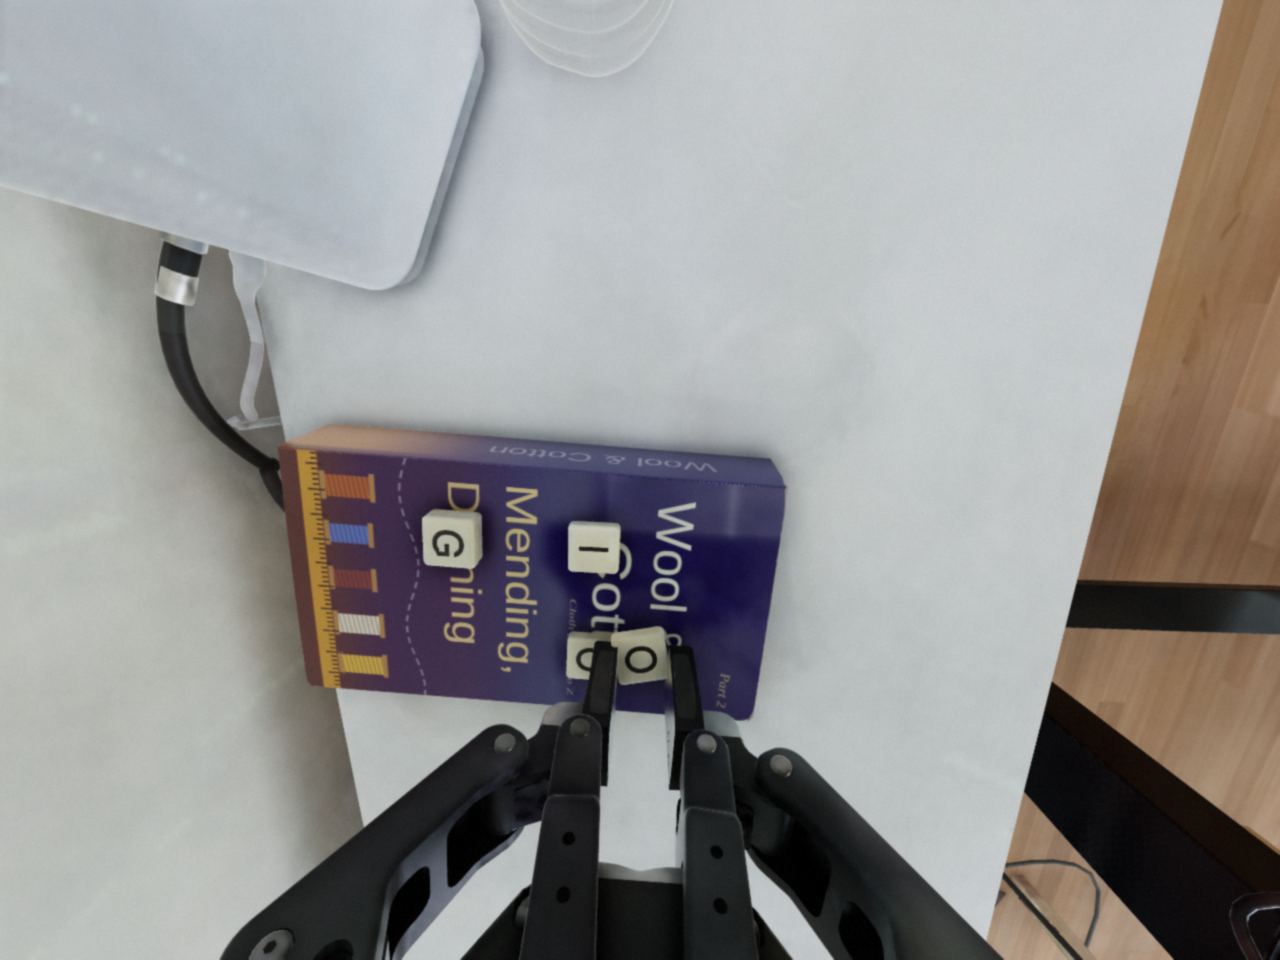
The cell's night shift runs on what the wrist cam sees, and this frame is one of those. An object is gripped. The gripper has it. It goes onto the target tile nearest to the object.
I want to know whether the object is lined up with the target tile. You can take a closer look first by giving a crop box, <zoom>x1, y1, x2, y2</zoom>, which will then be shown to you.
<zoom>520, 520, 780, 780</zoom>
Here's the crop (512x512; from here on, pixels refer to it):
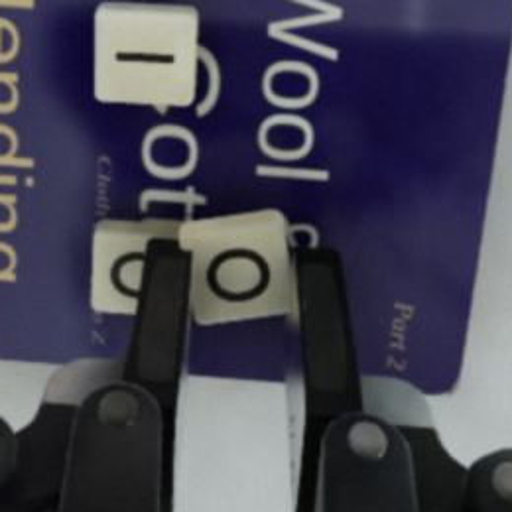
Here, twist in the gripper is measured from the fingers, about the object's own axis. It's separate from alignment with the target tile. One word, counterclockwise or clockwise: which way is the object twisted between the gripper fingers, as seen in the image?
counterclockwise
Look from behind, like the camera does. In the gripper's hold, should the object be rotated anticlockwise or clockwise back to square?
It should be rotated clockwise by 14 degrees.
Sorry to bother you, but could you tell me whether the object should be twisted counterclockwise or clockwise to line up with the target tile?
Clockwise
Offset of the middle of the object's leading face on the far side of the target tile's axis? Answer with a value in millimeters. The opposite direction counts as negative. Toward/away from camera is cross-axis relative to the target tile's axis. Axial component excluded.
-12.9
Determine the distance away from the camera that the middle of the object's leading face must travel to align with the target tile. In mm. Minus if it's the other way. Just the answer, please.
12.9
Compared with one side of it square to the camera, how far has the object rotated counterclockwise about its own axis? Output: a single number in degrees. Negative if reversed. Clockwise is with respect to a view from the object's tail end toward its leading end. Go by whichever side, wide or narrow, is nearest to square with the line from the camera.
10
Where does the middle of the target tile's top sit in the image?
(138, 276)
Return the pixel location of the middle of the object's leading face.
(238, 261)
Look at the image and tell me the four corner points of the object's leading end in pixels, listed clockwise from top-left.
(178, 222), (280, 207), (296, 299), (196, 313)
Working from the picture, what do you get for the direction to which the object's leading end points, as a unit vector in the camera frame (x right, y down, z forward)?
[0.01, -0.18, 0.98]
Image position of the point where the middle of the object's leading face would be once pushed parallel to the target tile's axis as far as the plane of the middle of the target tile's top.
(239, 231)
